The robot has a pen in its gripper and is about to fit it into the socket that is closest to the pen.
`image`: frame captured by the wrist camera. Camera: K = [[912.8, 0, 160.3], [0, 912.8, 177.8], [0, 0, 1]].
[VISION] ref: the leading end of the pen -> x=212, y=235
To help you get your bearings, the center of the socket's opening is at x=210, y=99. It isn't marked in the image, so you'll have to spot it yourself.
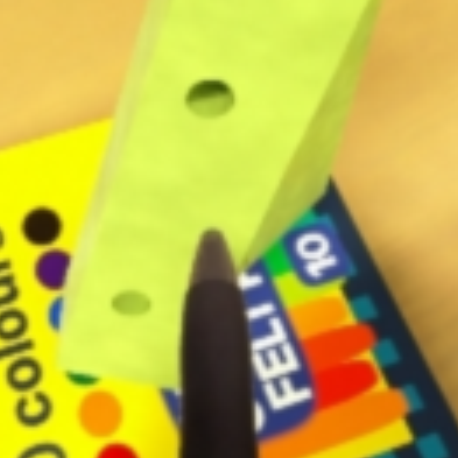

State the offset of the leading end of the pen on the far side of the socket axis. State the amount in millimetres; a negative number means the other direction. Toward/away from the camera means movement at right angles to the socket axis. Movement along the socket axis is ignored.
2.9
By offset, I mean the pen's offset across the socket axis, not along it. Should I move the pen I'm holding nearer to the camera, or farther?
I should move it nearer.
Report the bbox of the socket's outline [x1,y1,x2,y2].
[185, 79, 234, 118]
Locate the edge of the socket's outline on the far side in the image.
x=210, y=118
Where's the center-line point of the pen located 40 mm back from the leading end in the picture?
x=217, y=444
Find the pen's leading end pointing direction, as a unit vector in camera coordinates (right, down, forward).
[0.02, -0.68, 0.74]
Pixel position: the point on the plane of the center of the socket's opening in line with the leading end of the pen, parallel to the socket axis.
x=208, y=111
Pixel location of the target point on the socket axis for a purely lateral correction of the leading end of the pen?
x=214, y=223
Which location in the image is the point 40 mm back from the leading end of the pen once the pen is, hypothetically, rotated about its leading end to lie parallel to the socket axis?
x=218, y=444
